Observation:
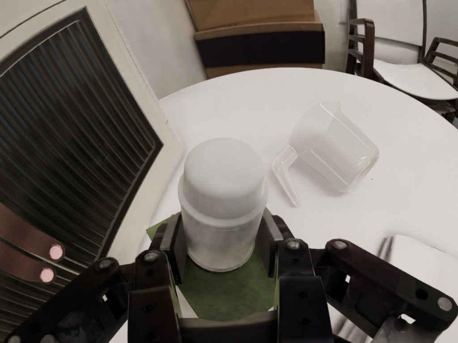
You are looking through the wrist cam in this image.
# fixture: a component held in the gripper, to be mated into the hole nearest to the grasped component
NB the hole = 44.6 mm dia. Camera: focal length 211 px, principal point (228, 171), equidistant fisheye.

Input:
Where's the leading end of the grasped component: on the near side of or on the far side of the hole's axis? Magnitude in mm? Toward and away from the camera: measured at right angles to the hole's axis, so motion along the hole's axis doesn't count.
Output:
0 mm
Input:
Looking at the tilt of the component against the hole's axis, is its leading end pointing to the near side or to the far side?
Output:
Near side
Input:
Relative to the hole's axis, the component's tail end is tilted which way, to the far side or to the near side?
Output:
Far side
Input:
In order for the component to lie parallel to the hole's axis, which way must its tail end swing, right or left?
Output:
Right
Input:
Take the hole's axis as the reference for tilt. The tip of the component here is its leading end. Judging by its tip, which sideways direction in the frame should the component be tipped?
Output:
Left
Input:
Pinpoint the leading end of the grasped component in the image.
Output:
(219, 238)
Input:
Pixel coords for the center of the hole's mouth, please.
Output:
(218, 240)
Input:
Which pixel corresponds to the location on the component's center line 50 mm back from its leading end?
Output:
(224, 192)
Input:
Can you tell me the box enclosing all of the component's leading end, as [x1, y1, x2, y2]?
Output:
[184, 209, 254, 272]
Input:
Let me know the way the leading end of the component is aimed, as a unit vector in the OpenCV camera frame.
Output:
[-0.08, 0.66, 0.75]
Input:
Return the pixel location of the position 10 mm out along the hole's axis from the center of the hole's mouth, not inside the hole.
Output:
(219, 236)
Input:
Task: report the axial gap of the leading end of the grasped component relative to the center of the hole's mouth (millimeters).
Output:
5 mm
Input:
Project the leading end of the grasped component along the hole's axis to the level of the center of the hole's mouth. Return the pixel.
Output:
(219, 241)
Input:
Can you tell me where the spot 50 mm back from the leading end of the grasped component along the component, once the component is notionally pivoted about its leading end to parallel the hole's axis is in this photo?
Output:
(227, 206)
